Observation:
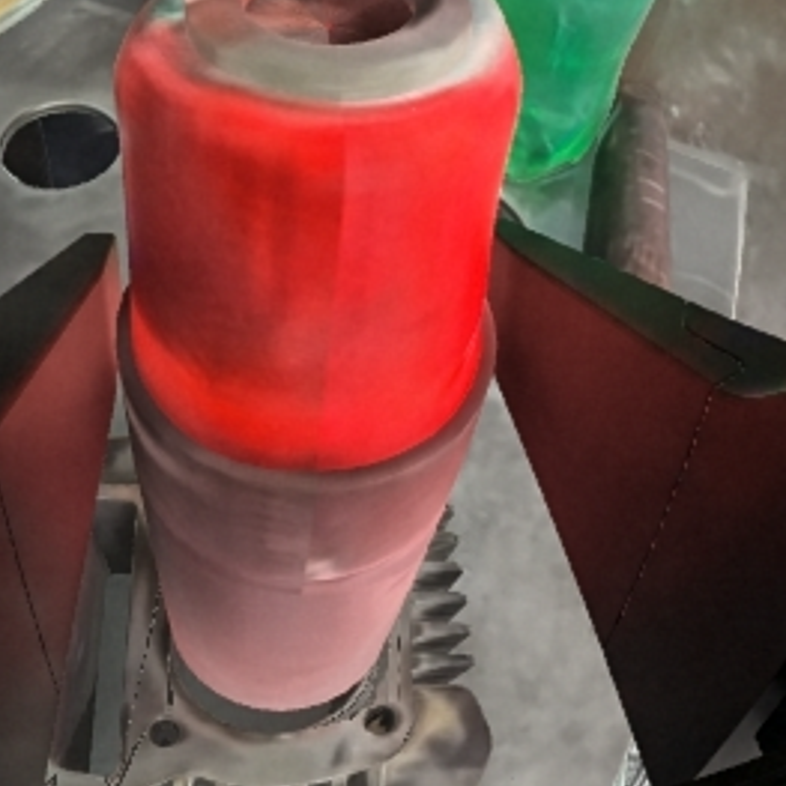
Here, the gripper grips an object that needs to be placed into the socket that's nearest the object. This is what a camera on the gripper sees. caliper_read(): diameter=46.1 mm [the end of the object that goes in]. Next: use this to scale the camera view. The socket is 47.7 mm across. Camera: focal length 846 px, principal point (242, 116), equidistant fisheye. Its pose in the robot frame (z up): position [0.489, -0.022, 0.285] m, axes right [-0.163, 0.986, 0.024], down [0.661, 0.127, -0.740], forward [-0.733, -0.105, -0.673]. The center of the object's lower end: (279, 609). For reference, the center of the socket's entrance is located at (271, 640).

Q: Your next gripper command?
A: Tilt the object's top 7° toward the bottom of the picture, pivoting on its leading end. Then guide it straight in.
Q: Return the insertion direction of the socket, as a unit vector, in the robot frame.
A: [0.00, 0.00, -1.00]
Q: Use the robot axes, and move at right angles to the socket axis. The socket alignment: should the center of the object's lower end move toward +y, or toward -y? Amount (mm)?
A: 0.0 mm
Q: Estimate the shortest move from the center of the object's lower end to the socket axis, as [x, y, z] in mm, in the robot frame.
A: [0.2, 0.0, 0.0]
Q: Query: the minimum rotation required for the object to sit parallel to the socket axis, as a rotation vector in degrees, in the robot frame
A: [-2, 7, 0]
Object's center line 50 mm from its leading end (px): (291, 500)
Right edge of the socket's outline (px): (369, 637)
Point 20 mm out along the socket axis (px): (276, 622)
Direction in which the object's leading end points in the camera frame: [0.00, 0.81, 0.58]
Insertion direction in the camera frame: [-0.02, 0.74, 0.67]
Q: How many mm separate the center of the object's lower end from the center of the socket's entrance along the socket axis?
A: Hard to tell when looking along the axis: roughly 24 to 46 mm. A look from the side would help.
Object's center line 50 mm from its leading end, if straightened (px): (299, 533)
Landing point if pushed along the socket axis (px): (271, 639)
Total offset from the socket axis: 0.2 mm
